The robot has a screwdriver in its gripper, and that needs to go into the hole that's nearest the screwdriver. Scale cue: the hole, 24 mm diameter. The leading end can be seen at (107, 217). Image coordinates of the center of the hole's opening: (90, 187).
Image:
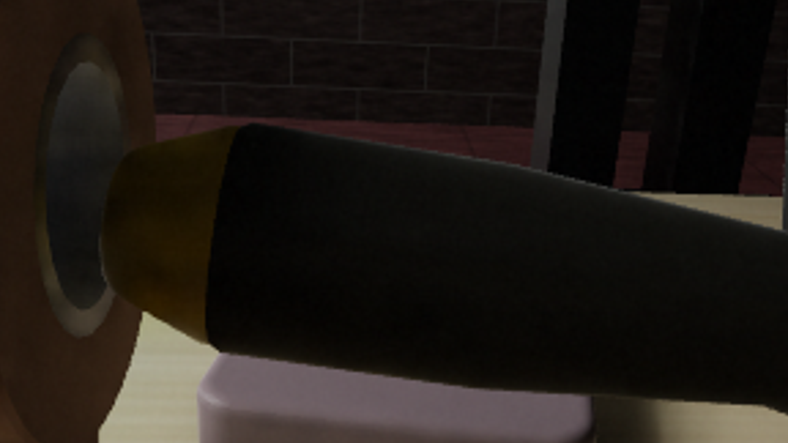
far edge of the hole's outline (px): (125, 191)
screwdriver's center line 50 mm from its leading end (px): (596, 294)
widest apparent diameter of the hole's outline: 249 px
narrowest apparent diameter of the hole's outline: 79 px
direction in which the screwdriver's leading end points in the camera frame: [-0.99, -0.15, -0.08]
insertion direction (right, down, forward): [-1.00, -0.05, -0.02]
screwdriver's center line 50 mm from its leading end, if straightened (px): (608, 245)
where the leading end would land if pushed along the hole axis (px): (91, 217)

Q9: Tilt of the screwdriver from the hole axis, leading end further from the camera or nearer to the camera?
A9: nearer

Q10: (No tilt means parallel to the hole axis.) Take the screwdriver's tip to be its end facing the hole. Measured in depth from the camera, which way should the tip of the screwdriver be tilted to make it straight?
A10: Away from the camera

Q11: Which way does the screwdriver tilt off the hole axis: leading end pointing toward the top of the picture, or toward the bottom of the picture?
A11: up
